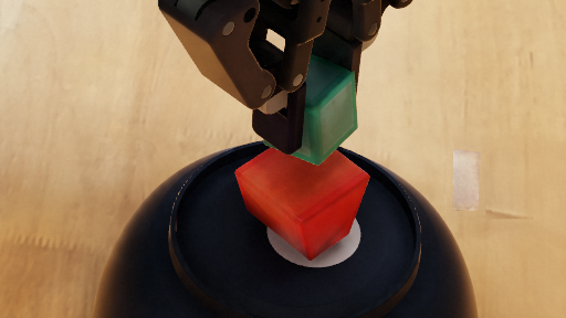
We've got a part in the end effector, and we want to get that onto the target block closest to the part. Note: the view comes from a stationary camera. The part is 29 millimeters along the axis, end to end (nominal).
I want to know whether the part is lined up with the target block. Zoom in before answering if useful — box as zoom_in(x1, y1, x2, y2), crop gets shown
zoom_in(170, 0, 440, 270)
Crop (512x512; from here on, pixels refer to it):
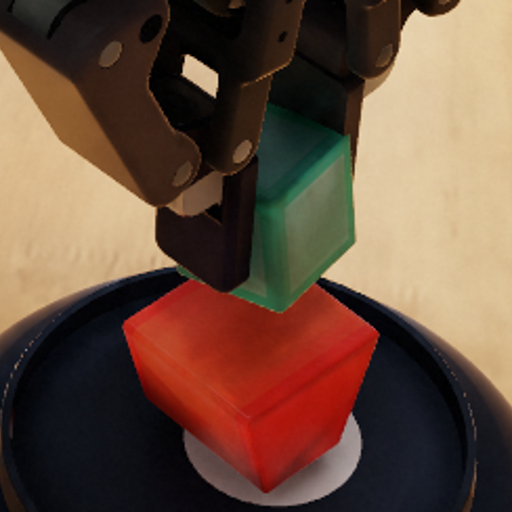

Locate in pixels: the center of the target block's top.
(251, 325)

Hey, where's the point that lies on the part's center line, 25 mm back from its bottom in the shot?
(259, 163)

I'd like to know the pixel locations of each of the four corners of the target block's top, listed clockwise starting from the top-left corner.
(120, 320), (255, 234), (382, 330), (248, 422)

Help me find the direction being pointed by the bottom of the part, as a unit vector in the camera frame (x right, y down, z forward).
[0.08, 0.77, 0.63]

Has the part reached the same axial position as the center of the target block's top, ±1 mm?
no

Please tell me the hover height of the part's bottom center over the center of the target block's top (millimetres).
14.5 mm

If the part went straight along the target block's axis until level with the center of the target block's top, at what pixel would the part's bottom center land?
(262, 306)

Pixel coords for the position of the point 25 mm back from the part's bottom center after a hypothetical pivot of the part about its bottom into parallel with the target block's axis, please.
(276, 172)

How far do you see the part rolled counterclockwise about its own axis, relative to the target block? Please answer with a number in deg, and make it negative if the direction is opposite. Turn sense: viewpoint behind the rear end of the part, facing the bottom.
10

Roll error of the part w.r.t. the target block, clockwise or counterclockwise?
counterclockwise

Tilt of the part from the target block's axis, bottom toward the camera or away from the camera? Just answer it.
toward

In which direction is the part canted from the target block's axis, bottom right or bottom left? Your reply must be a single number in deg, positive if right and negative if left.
9

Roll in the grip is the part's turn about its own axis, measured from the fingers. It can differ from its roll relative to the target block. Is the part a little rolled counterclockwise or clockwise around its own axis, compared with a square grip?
counterclockwise

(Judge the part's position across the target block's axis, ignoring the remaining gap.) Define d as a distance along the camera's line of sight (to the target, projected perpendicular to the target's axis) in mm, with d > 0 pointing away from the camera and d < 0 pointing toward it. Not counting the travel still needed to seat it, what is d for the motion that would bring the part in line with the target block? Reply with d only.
-5.9

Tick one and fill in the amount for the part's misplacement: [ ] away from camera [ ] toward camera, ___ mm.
Away from camera, 5.9 mm
